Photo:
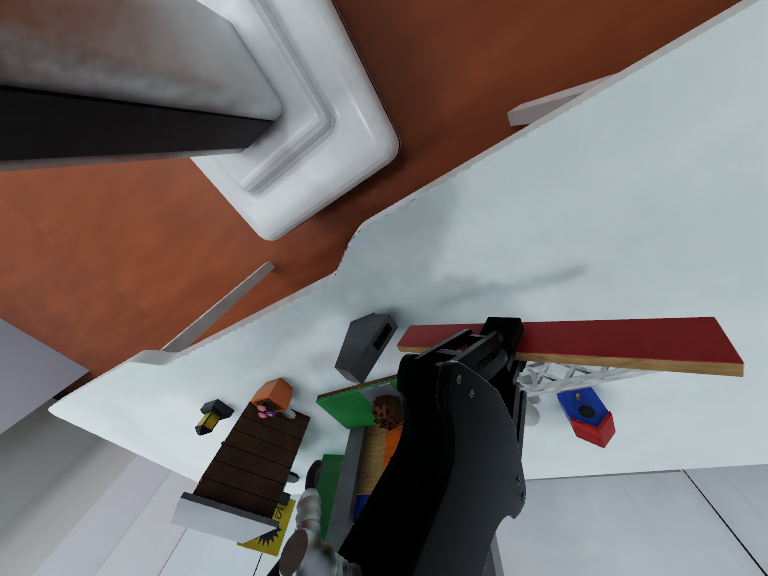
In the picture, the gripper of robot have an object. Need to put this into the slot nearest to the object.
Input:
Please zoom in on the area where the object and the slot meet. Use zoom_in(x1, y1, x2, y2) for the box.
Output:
zoom_in(330, 270, 450, 390)
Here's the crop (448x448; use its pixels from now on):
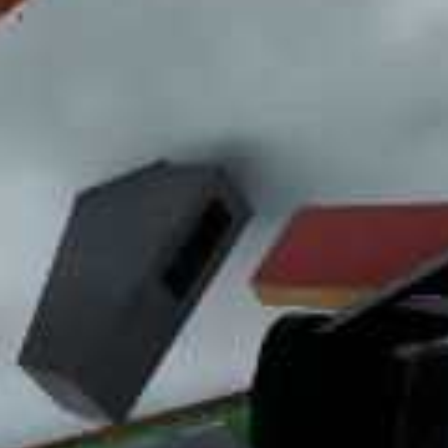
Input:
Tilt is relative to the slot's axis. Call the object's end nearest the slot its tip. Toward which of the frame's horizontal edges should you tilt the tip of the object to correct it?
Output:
Toward the top edge
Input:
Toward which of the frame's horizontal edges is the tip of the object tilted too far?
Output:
Toward the bottom edge
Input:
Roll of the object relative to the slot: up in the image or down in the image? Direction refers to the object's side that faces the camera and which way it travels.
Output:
Up
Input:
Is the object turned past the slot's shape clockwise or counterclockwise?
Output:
clockwise
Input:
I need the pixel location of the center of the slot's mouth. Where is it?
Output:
(197, 247)
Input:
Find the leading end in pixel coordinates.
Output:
(279, 254)
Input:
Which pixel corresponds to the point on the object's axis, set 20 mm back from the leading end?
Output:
(356, 255)
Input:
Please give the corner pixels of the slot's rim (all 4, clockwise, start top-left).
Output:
(215, 194), (233, 219), (179, 303), (158, 278)
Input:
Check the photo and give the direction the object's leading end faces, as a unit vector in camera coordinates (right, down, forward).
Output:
[-0.71, 0.14, 0.69]
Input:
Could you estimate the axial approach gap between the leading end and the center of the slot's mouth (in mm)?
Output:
25.6
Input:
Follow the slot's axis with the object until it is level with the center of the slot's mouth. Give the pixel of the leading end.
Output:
(198, 246)
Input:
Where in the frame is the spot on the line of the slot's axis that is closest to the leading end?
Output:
(279, 255)
